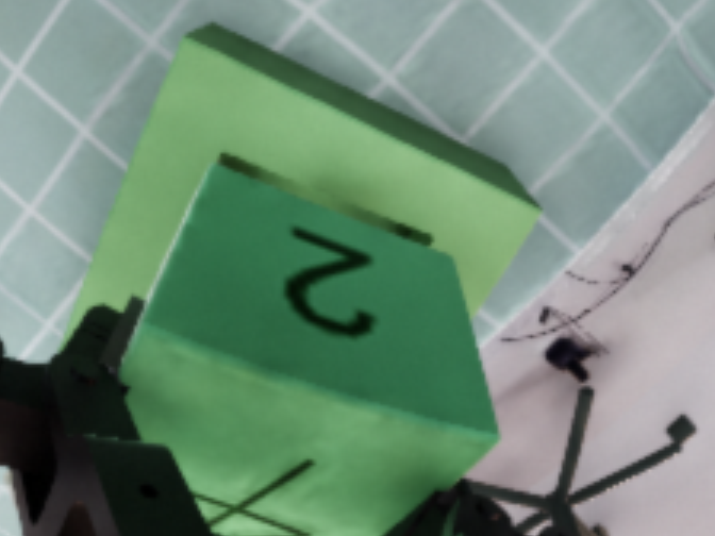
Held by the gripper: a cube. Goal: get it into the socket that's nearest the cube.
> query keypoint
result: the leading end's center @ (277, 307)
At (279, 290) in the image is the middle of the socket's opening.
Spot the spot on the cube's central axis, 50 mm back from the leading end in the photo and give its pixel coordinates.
(257, 448)
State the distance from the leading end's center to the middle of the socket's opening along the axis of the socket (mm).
33.0 mm
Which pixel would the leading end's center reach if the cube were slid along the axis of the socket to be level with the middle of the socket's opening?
(286, 255)
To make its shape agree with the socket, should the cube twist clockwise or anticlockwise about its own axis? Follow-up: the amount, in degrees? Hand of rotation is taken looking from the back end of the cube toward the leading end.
anticlockwise, 1°
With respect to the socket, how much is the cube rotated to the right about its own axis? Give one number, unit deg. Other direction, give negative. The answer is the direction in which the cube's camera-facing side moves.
1
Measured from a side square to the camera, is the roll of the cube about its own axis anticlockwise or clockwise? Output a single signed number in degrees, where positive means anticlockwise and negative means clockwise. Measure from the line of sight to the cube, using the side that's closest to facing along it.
-19
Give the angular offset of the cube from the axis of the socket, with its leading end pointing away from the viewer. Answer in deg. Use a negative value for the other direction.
-7
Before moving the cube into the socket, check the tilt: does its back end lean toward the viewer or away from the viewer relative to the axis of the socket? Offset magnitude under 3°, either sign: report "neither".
away
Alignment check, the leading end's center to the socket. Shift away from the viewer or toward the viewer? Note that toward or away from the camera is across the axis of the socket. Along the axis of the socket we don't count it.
away
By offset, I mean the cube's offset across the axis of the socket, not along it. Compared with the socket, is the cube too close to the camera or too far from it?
Too close
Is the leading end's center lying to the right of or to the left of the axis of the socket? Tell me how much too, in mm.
right, 0.4 mm
